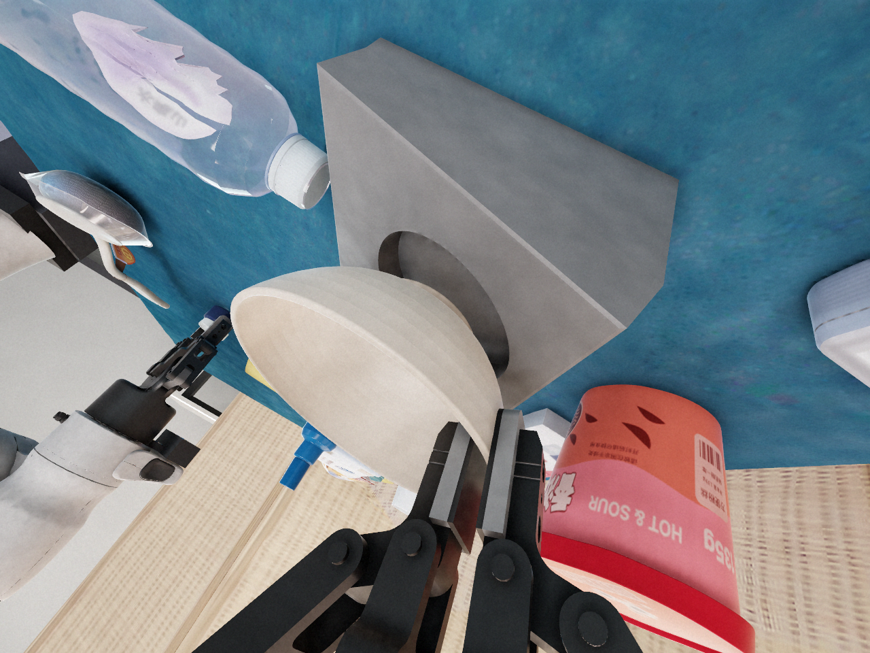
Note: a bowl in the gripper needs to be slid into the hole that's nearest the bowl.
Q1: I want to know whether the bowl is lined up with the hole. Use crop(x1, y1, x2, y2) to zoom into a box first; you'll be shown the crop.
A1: crop(240, 100, 610, 470)
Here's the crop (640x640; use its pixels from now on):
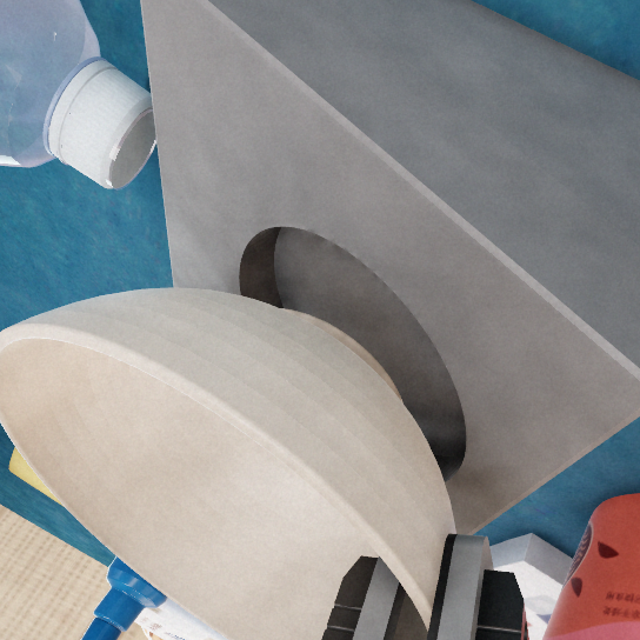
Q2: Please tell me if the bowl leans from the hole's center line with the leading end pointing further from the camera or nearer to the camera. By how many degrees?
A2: 12 degrees further
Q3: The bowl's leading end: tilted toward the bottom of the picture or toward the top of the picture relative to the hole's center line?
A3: Up
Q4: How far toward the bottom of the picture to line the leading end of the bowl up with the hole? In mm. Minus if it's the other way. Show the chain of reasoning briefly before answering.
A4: Leading end at [313, 390], hole at [339, 365]
Gap along the axis ≈ 10.5 mm
Pushed straight in, it lands at [340, 369]
Its miss has a component of 3.7 px toward the bottom of the picture
Scale that way ≈ 3.59 px/mm
Offset = 3.7 / 3.59 = 1.0 mm
So: -1.0
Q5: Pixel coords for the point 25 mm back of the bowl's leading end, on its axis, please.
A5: [261, 455]
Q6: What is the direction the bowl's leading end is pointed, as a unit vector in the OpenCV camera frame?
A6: [0.50, -0.65, 0.58]
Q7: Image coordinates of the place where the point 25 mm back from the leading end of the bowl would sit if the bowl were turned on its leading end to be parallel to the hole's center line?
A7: [242, 446]
